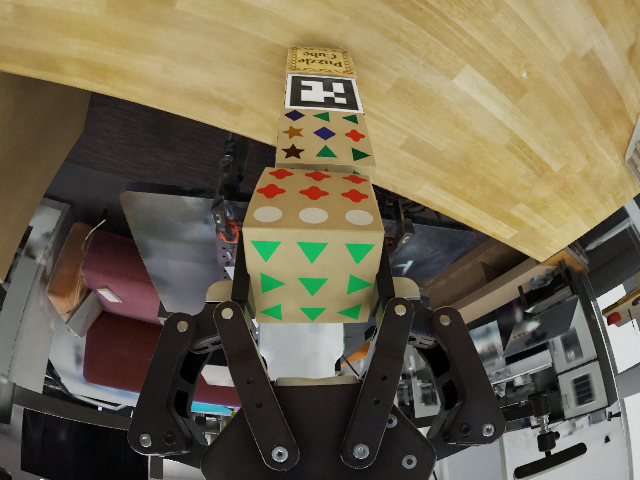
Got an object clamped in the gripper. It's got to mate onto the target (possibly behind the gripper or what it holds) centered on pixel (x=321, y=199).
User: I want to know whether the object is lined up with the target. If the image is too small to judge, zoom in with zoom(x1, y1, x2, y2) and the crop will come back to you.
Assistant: zoom(190, 70, 460, 340)
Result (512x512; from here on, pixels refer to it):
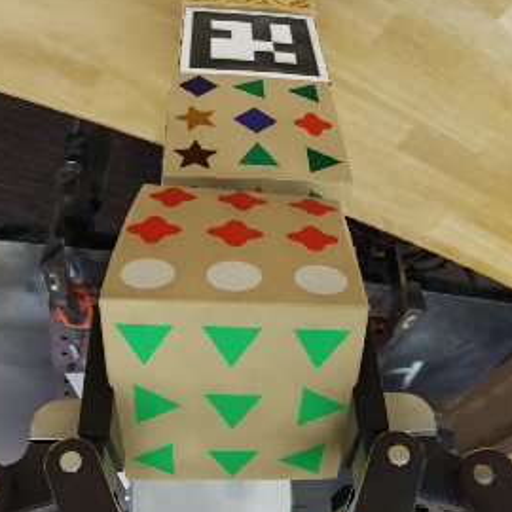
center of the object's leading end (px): (231, 275)
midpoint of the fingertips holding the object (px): (231, 314)
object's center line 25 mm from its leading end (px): (232, 323)
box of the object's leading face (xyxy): [136, 183, 339, 352]
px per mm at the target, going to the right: 3.1
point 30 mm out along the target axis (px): (253, 322)
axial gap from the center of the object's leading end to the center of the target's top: 14.8 mm
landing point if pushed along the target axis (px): (230, 238)
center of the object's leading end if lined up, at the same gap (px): (251, 281)
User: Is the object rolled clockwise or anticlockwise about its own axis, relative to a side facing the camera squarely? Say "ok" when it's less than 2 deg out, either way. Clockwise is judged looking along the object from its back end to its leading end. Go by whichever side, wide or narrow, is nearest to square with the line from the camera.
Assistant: clockwise
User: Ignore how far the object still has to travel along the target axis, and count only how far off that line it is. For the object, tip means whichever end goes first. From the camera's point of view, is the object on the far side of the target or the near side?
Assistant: The near side
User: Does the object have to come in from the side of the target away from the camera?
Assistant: No
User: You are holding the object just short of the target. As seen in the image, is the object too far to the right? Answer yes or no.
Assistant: No
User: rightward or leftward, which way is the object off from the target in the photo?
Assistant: leftward
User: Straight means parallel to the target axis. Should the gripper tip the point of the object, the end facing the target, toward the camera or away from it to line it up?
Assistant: Toward the camera
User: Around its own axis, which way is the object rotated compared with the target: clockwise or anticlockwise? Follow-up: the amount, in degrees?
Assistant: clockwise, 1 deg
